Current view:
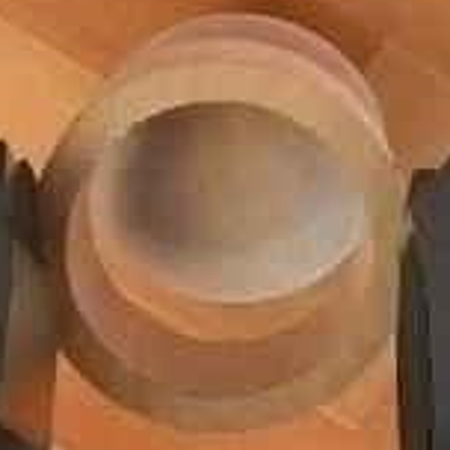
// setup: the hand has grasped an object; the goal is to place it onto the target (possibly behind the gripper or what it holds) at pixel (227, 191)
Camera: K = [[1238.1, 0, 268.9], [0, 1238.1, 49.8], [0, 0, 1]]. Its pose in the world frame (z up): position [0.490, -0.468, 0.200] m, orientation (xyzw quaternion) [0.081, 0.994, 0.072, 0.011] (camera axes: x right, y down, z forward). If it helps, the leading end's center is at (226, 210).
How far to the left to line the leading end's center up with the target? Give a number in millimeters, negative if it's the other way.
0.2
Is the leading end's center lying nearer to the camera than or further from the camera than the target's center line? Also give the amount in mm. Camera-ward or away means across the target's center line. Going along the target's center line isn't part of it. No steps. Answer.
0.2 mm nearer
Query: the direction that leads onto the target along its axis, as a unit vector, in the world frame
[0.00, 0.00, -1.00]
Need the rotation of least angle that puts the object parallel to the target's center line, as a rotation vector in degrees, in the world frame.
[0, 0, 0]
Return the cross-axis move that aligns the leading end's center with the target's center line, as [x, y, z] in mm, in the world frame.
[0.3, 0.2, 0.0]
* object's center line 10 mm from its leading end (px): (222, 236)
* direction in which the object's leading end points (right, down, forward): [0.01, -0.15, 0.99]
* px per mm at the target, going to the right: 8.0
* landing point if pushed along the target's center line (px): (229, 190)
